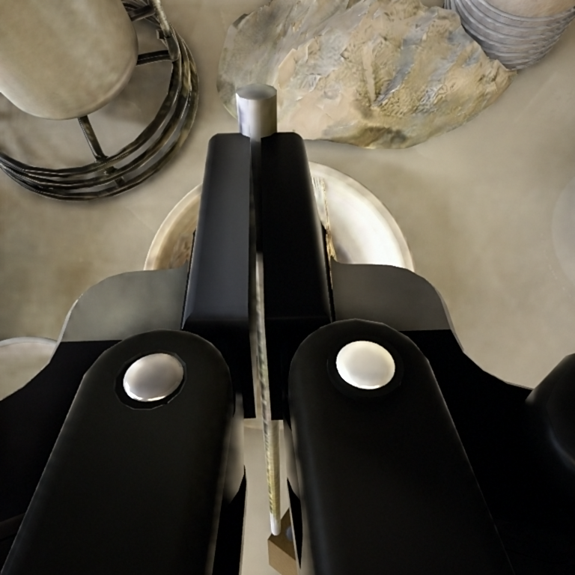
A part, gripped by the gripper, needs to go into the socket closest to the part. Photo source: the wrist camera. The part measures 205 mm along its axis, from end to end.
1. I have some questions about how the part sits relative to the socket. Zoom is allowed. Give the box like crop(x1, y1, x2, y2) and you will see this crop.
crop(220, 470, 320, 570)
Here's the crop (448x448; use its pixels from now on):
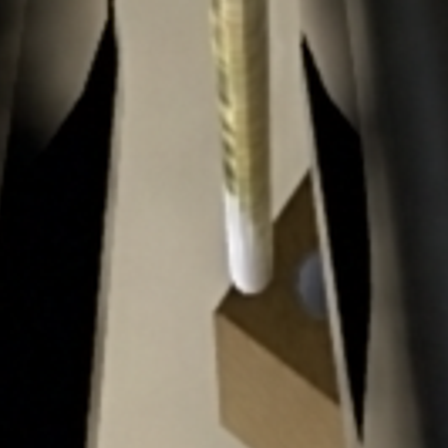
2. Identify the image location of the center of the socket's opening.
[328, 282]
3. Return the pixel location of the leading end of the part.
[252, 270]
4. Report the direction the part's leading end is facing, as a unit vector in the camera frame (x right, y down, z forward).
[-0.01, 0.70, 0.72]
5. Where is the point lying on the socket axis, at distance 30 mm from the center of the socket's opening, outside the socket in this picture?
[333, 169]
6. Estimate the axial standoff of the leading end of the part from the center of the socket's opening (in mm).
4.9
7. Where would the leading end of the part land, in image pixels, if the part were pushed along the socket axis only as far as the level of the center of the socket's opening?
[252, 287]
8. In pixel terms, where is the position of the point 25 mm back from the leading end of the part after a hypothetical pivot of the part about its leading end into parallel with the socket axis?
[249, 174]
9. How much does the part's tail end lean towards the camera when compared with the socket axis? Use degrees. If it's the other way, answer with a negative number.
4
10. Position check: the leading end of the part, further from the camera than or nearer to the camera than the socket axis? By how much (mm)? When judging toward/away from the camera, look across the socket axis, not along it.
0.5 mm nearer
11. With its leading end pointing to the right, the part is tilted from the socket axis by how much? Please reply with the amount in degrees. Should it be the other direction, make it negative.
0
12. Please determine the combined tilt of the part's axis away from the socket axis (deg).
4
